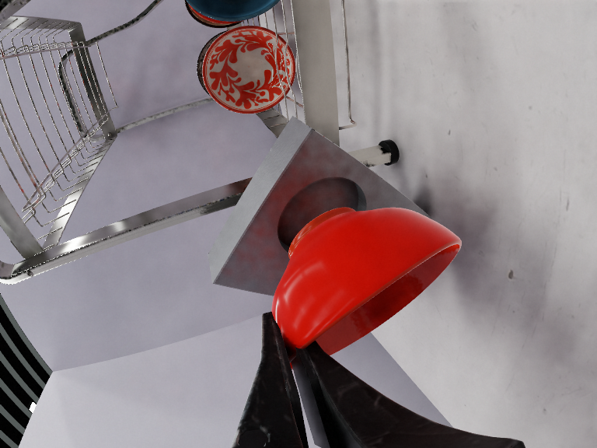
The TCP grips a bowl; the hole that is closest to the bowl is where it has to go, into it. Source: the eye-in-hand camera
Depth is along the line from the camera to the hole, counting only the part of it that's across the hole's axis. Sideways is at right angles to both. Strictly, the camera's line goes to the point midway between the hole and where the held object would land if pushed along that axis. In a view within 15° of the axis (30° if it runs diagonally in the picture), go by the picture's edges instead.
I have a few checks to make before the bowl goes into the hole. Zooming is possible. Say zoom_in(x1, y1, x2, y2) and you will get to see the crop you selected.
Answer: zoom_in(260, 90, 500, 330)
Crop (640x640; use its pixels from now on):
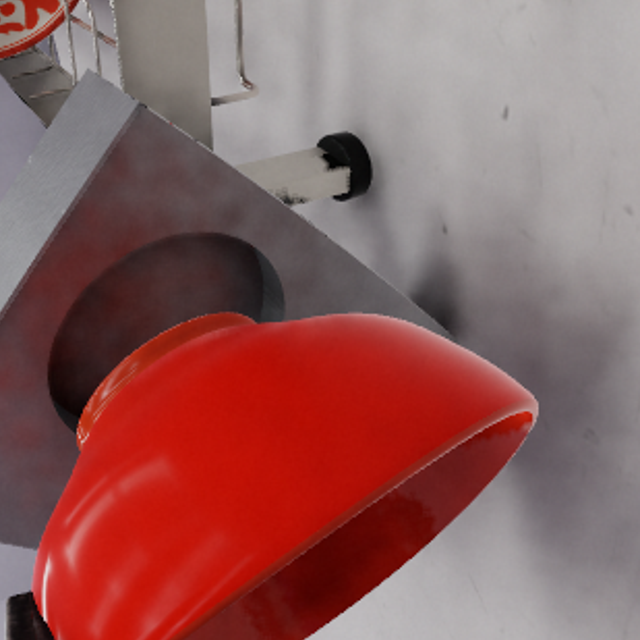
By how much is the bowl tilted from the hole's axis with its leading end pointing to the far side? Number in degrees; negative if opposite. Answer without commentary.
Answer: -16.3
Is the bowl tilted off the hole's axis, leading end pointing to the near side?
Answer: Yes
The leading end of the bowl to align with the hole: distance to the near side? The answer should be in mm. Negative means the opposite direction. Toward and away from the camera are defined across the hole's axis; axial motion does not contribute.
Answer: 0.6
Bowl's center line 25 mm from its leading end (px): [231, 475]
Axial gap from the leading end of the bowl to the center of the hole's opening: 9.4 mm
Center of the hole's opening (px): [173, 350]
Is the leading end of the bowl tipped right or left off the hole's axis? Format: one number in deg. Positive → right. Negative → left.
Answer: -0.5
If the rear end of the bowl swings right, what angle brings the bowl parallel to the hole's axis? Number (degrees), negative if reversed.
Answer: -0.5
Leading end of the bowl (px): [171, 391]
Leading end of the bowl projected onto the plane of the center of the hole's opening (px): [154, 367]
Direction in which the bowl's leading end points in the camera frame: [-0.48, -0.70, 0.53]
